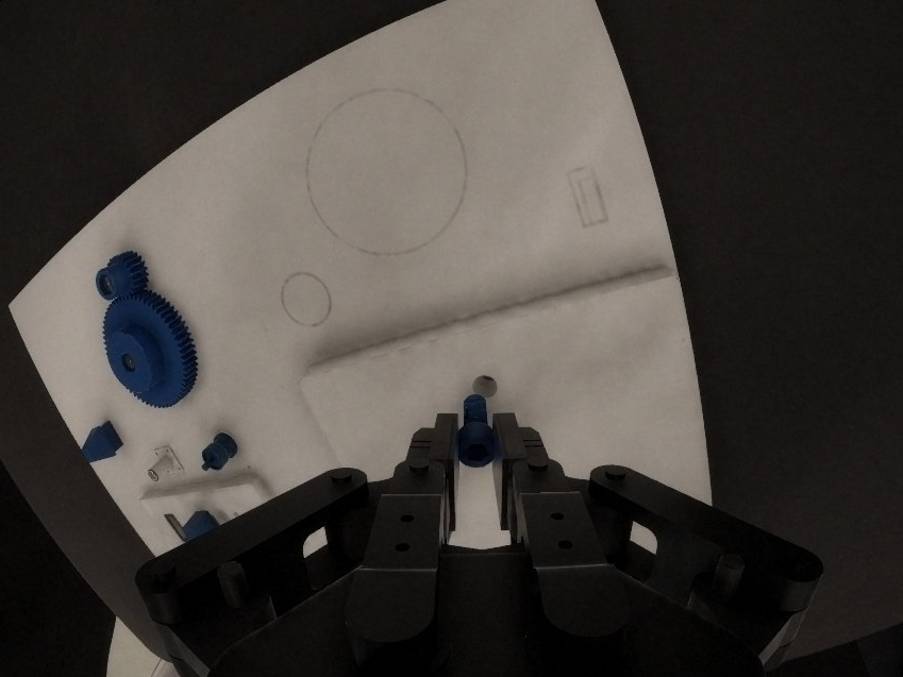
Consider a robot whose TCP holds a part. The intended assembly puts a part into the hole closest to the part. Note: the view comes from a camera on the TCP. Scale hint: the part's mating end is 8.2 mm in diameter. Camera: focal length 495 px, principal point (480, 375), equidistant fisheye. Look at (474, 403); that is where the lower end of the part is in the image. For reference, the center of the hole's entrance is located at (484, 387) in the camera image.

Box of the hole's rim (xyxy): [472, 376, 497, 397]
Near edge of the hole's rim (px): (488, 376)
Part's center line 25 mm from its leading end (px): (475, 445)
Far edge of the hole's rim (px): (481, 397)
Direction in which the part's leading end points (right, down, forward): [-0.02, -0.50, 0.87]
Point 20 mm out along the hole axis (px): (475, 415)
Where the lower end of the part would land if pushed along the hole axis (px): (476, 397)
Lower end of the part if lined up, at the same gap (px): (483, 392)

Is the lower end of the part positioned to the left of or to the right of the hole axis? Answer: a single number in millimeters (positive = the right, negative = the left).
-1.6

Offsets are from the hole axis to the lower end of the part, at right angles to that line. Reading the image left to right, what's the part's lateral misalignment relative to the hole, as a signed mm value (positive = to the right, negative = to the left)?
-1.6 mm

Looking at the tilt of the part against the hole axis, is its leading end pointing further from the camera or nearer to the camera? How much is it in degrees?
0°

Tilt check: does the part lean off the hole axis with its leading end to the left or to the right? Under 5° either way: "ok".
Left

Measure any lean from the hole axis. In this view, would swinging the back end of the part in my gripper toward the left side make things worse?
No

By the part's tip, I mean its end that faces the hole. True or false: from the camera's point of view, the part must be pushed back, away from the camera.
False

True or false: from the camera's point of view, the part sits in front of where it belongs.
False
